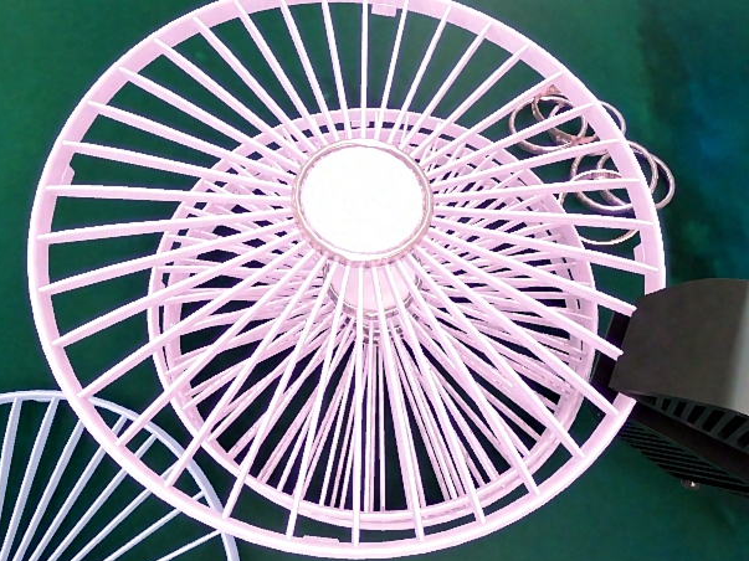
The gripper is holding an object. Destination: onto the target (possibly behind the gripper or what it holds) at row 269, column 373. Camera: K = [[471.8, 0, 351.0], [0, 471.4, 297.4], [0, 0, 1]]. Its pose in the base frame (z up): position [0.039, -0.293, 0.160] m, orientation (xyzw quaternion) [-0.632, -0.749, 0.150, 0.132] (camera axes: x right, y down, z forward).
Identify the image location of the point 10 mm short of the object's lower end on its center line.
(362, 201)
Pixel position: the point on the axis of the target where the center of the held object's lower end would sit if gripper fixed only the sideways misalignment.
(379, 208)
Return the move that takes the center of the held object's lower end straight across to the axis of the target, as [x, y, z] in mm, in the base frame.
[-5.0, 4.5, 0.0]
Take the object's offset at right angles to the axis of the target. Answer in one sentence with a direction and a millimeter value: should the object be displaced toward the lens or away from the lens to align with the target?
It should be displaced 4.6 mm away from the lens.
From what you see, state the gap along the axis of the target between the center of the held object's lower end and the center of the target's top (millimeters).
33.2 mm
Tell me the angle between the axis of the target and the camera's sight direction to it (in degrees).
26.7 degrees
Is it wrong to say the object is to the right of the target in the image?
Yes
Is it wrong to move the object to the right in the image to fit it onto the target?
No
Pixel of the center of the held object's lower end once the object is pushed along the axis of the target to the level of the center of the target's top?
(356, 281)
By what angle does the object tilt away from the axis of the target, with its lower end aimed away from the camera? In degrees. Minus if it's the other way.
3.2
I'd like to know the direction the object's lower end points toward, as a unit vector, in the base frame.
[-0.05, -0.08, -1.00]
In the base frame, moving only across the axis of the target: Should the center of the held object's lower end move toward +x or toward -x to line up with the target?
-x
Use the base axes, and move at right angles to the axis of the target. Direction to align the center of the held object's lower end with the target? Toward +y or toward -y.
+y
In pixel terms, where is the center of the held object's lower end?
(358, 223)
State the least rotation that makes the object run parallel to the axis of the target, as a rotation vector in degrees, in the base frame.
[4, -3, 0]
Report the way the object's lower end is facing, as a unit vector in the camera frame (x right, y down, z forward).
[-0.08, 0.33, 0.94]
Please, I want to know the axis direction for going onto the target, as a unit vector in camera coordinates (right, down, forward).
[-0.01, 0.39, 0.92]
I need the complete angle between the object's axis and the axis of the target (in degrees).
5.2 degrees
